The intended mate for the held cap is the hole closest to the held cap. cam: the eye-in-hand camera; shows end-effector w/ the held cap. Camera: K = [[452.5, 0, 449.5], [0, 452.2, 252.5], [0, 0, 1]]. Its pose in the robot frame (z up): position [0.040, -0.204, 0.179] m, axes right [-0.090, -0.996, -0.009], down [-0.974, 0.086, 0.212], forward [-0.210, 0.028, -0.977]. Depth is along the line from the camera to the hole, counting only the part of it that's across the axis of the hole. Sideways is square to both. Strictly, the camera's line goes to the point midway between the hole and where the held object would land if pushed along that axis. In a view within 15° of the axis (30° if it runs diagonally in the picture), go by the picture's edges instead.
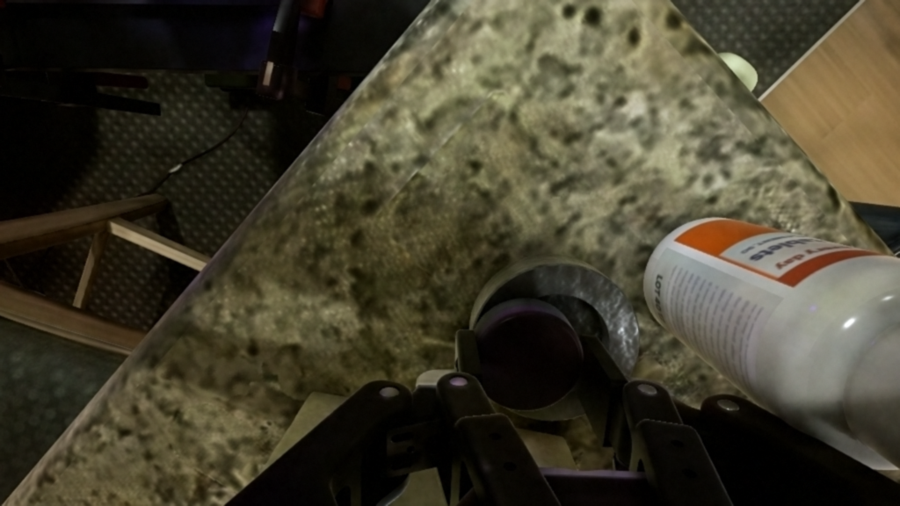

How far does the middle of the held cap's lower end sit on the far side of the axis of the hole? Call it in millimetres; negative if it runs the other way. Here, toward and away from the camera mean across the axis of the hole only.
-5.8
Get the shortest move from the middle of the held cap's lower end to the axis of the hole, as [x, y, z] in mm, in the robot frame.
[-1.6, -12.9, 0.0]
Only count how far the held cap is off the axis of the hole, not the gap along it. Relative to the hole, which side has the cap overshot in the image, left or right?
Left
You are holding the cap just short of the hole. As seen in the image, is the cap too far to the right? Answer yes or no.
No
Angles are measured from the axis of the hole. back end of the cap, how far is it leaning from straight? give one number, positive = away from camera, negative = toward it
+3.8°
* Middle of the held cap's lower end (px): (521, 346)
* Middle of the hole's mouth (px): (555, 345)
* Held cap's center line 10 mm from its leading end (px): (526, 359)
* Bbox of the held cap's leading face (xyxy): [470, 297, 573, 391]
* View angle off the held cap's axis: 29.0°
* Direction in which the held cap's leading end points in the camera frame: [-0.02, -0.27, 0.96]
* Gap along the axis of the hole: 1.4 mm
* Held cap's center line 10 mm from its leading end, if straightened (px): (526, 357)
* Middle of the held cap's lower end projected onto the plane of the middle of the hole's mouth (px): (521, 344)
